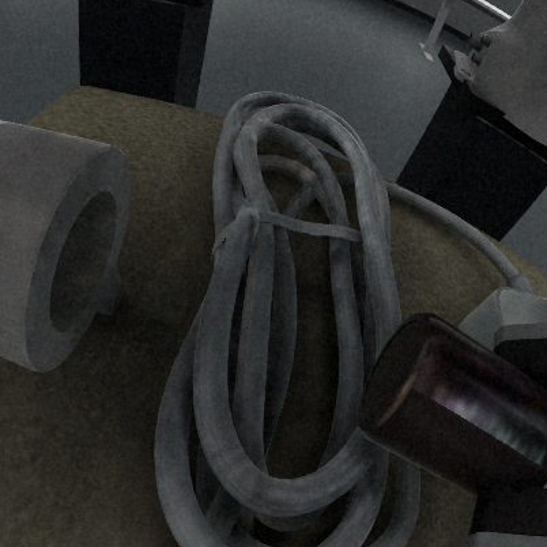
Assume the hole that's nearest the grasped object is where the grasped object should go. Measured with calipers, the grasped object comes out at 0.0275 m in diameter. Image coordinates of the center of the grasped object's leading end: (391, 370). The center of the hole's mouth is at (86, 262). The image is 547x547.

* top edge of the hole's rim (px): (111, 193)
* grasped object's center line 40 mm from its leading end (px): (522, 450)
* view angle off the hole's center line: 72°
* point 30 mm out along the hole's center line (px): (225, 312)
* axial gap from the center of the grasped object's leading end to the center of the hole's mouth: 64.4 mm
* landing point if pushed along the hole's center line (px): (79, 254)
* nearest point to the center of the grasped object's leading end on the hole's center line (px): (378, 372)

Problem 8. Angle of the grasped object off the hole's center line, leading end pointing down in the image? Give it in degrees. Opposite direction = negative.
-7

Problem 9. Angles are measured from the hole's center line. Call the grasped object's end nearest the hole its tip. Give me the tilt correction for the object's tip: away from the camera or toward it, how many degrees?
Toward the camera, 5°

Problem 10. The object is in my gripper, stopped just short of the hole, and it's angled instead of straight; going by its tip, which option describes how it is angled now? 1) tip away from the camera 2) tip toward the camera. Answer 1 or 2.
1

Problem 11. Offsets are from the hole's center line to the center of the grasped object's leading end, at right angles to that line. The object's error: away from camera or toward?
Toward the camera.

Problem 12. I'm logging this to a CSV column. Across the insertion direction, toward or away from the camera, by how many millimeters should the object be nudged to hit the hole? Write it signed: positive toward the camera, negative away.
-5.5
